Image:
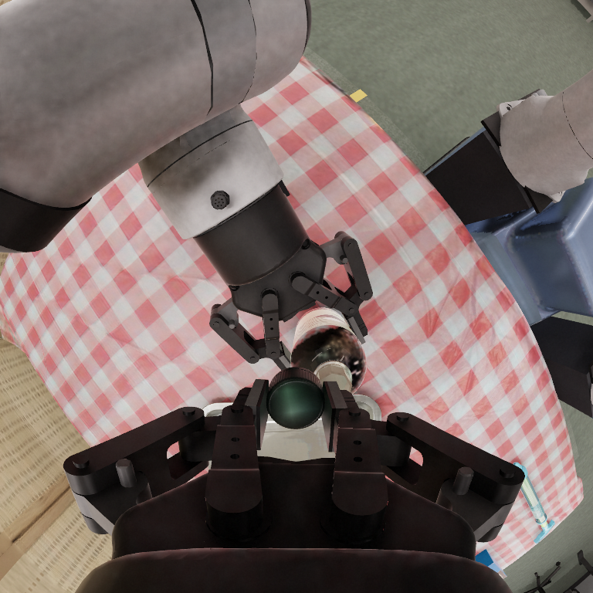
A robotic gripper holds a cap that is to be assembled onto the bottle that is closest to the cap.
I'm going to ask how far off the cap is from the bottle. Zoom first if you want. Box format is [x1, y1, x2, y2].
[200, 270, 410, 480]
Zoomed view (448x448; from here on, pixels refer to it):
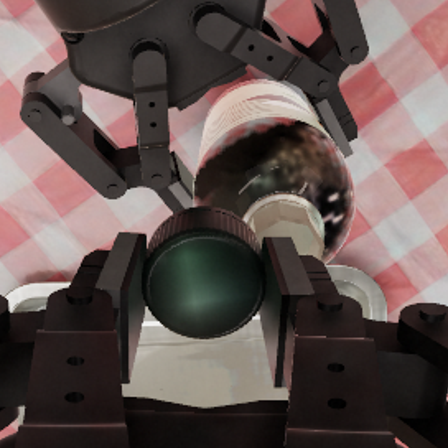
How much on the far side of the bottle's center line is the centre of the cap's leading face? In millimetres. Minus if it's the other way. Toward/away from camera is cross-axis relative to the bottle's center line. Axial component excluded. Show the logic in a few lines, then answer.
Leading end at [204, 259], bottle at [286, 252]
Gap along the axis ≈ 33.1 mm
Pushed straight on, it lands at [207, 217]
Its miss has a component of 42.0 px toward the camera
Scale that way ≈ 2.98 px/mm
Offset = 42.0 / 2.98 = 14.1 mm
Answer: -14.1
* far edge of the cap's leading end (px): [209, 310]
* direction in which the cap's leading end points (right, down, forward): [0.00, -0.08, 1.00]
